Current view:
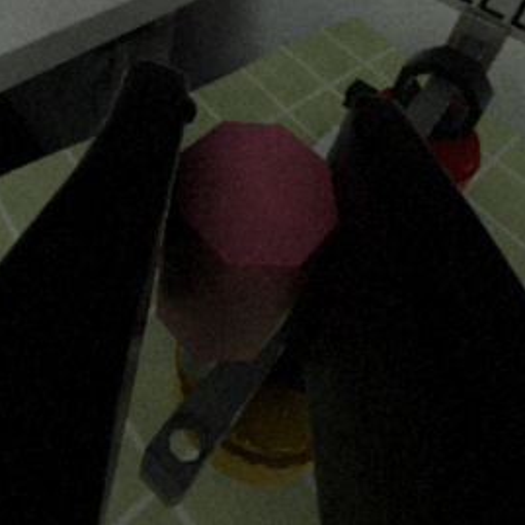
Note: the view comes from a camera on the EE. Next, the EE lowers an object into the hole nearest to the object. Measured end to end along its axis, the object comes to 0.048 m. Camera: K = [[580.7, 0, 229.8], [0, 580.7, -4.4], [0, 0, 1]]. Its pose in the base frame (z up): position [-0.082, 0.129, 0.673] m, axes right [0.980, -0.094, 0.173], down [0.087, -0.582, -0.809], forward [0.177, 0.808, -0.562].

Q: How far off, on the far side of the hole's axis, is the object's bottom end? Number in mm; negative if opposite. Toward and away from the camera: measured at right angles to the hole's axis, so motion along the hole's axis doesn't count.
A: -2

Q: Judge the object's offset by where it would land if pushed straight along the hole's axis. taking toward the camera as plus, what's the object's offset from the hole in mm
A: +2 mm

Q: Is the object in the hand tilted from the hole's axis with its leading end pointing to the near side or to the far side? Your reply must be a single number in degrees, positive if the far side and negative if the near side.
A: 4

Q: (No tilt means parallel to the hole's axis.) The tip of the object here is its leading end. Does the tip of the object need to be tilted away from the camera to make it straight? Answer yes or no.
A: no

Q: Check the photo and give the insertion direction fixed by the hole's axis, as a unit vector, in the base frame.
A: [0.00, 0.00, -1.00]

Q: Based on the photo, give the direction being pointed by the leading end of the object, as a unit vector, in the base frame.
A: [0.01, 0.08, -1.00]

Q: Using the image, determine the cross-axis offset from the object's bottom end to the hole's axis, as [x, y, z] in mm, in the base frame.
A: [3.1, 0.8, 0.0]

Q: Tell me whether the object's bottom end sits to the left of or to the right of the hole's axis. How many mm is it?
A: left, 3 mm
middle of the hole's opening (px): (187, 437)
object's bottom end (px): (192, 369)
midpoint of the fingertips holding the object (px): (251, 136)
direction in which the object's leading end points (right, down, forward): [-0.17, 0.76, 0.63]
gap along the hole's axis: 29 mm
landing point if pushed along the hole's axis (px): (170, 444)
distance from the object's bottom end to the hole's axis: 3 mm
